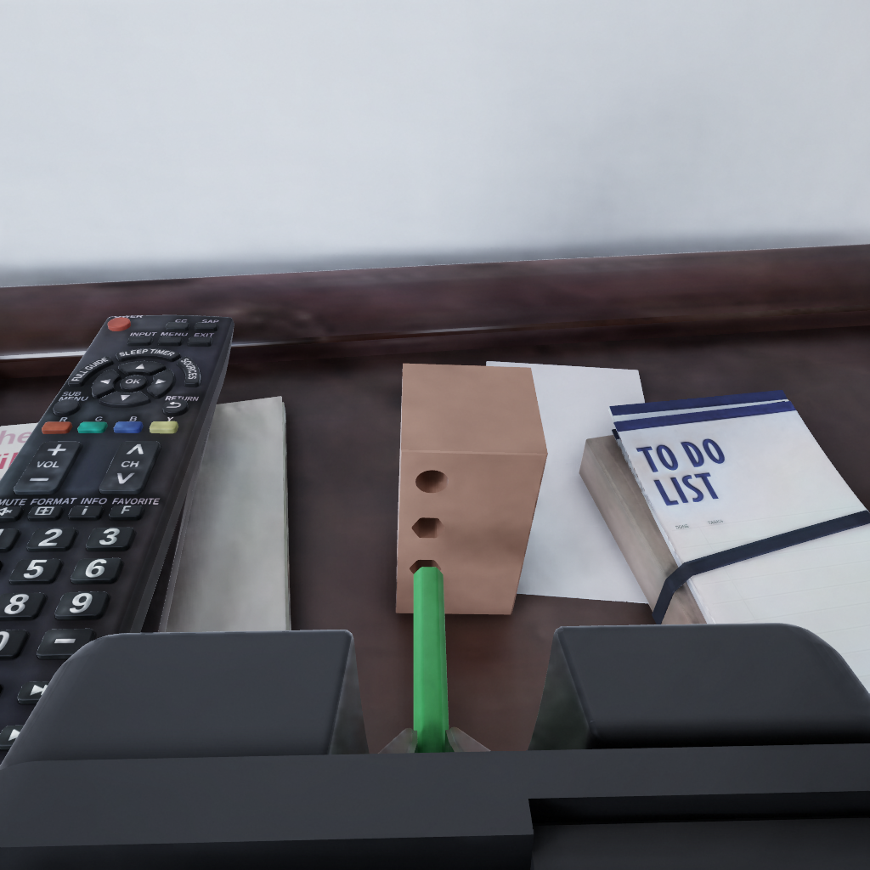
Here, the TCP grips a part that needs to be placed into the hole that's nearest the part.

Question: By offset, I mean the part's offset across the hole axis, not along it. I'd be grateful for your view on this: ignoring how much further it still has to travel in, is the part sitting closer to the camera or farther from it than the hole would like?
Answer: closer
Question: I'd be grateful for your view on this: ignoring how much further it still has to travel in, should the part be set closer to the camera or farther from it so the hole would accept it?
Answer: farther
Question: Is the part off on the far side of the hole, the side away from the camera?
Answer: No
